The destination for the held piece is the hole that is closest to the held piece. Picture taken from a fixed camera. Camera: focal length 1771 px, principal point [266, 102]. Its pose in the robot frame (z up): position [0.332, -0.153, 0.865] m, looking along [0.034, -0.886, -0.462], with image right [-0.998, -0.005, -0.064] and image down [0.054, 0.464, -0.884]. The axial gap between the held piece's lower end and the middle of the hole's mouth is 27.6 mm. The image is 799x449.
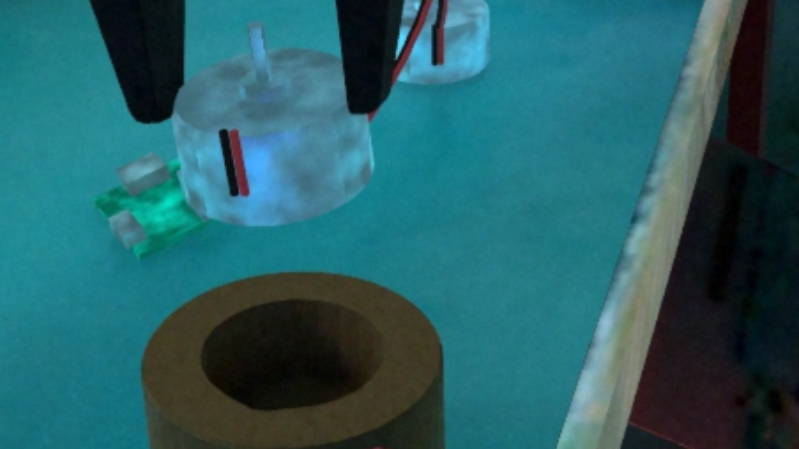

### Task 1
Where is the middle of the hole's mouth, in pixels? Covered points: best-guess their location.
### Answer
[291, 353]

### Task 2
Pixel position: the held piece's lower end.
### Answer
[278, 174]

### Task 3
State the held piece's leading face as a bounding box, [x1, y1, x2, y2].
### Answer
[184, 126, 374, 226]

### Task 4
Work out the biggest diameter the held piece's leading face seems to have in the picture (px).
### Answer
191

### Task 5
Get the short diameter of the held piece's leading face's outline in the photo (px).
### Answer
96

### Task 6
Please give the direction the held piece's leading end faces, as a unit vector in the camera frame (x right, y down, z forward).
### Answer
[0.14, 0.87, 0.47]

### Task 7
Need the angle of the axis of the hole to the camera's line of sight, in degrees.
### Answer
54

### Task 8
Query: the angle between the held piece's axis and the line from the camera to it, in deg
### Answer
60

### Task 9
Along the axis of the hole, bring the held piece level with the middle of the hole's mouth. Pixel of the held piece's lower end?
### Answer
[291, 354]

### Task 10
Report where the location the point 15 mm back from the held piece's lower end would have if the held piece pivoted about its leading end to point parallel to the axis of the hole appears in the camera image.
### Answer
[271, 67]

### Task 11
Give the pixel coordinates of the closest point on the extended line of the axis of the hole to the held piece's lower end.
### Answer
[278, 173]

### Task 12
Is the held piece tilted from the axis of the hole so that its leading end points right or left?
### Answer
Right

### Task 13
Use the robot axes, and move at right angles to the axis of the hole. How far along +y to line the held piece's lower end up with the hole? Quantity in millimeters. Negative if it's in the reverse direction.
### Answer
0

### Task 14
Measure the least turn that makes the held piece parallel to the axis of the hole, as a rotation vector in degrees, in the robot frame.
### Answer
[0, -4, 0]

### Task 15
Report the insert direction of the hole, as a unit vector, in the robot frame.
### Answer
[0.00, 0.00, -1.00]

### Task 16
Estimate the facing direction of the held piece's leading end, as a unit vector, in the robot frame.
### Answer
[-0.08, -0.01, -1.00]
